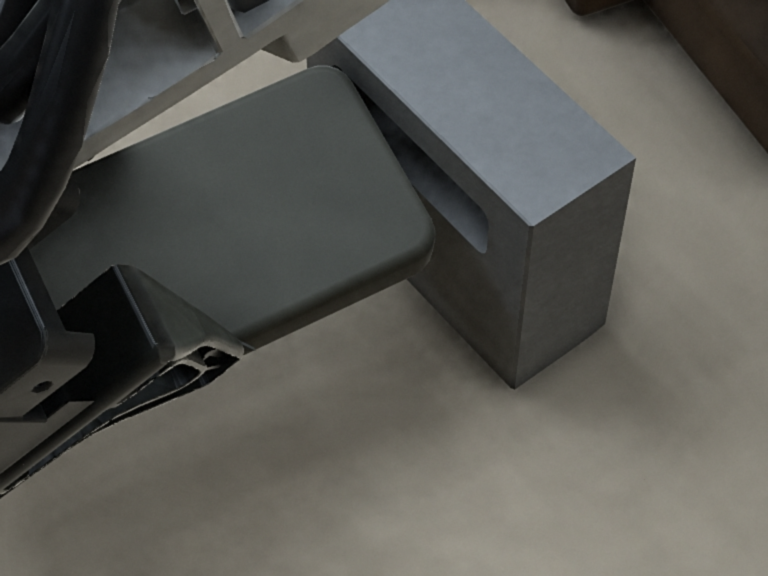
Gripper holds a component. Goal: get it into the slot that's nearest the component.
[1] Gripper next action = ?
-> Tilt the component's rear end 7° toward the bottom of the picture and 8° to the near side, pivoting on its leading end. Roll it 11° counterclockwise, as seen from its rear end. Shift the component 2.2 mm toward the bottom of the picture. Then slide it straight in.
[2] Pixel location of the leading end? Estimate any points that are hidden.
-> [390, 157]
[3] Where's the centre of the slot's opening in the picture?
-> [407, 157]
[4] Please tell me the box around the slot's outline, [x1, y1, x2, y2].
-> [331, 65, 488, 253]
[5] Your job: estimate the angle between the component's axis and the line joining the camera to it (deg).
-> 75
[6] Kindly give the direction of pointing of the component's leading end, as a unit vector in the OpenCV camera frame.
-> [0.88, -0.41, 0.22]
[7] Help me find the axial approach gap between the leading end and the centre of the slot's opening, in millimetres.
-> 3.9
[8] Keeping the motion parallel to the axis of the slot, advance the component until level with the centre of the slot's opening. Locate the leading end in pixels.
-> [404, 148]
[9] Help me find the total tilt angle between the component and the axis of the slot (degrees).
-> 11
